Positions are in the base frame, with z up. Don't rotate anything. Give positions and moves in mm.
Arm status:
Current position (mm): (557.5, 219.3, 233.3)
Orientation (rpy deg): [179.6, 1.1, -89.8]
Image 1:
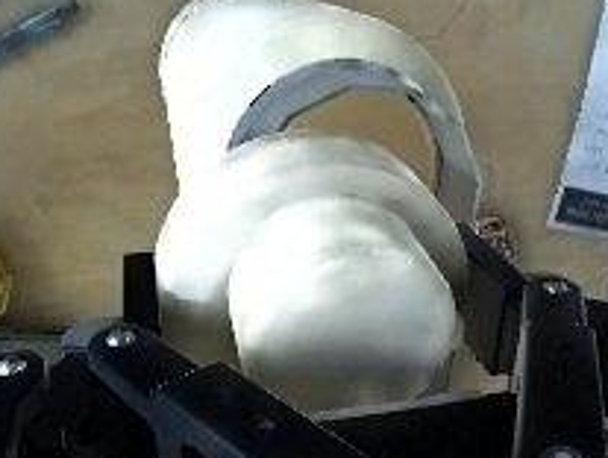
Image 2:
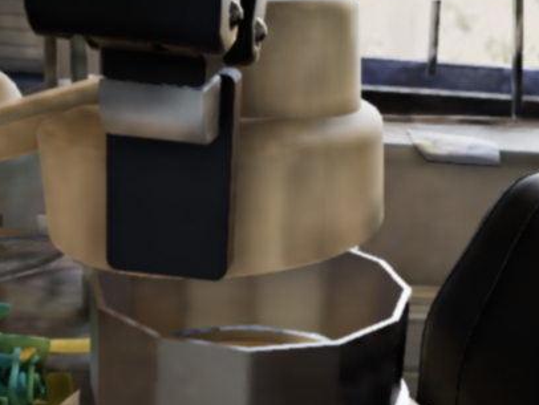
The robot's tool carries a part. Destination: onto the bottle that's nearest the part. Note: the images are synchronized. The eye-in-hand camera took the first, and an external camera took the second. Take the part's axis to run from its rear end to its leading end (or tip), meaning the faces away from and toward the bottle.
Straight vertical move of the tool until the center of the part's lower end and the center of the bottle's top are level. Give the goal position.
(557.5, 219.3, 227.7)
